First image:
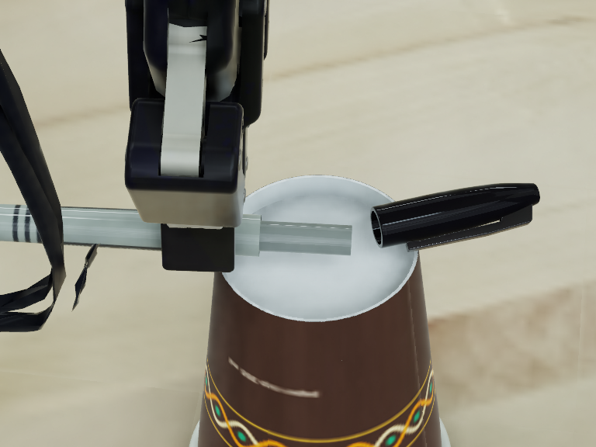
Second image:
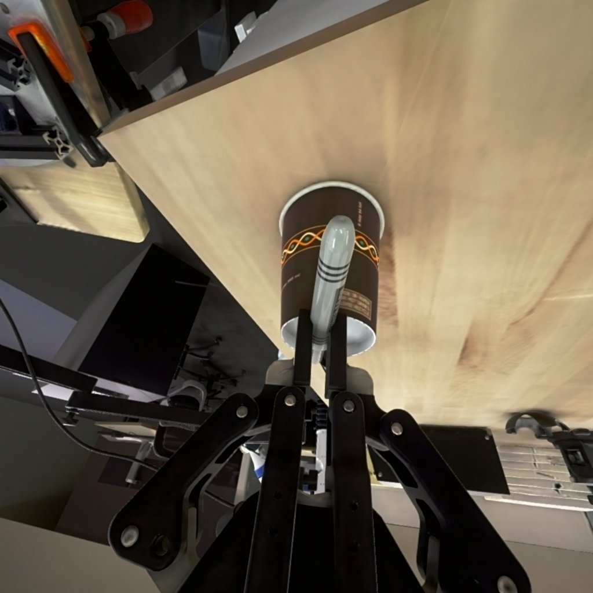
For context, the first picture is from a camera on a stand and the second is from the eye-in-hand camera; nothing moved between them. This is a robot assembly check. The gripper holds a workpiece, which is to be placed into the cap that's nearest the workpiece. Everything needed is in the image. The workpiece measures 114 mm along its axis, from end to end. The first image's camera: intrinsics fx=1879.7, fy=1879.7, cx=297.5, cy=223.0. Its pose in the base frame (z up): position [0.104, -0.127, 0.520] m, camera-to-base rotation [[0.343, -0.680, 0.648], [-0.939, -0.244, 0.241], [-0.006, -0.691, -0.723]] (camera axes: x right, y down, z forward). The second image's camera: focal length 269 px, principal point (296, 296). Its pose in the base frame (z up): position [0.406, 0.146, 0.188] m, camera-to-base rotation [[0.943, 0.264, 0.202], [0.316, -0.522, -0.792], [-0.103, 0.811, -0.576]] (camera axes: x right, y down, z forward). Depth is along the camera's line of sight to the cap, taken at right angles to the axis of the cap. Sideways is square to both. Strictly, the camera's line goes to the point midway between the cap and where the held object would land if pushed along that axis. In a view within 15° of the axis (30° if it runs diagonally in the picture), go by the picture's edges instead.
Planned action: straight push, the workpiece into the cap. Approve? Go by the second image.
Not yet. Tilt the workpiece's tail end 14.4° left and 11.4° to the far side, pivoting on its leading end. Move the workpiece 7.4 mm right. Then slide it straight in.
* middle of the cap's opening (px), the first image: (376, 227)
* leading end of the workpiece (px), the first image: (351, 240)
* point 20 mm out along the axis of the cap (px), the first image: (311, 241)
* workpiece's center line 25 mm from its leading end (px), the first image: (266, 236)
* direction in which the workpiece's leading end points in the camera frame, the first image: [1.00, 0.05, -0.01]
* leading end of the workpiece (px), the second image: (315, 357)
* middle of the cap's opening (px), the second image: (327, 358)
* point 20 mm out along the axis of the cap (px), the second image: (321, 344)
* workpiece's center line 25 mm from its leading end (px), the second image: (318, 341)
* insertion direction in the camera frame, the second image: [0.29, 0.59, 0.75]
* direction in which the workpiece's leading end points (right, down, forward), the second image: [-0.01, 0.55, 0.84]
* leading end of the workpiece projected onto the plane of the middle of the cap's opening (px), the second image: (318, 363)
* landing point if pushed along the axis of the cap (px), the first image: (382, 233)

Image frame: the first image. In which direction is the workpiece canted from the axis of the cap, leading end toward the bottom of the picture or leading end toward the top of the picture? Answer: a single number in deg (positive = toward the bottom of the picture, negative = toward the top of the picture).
15.2
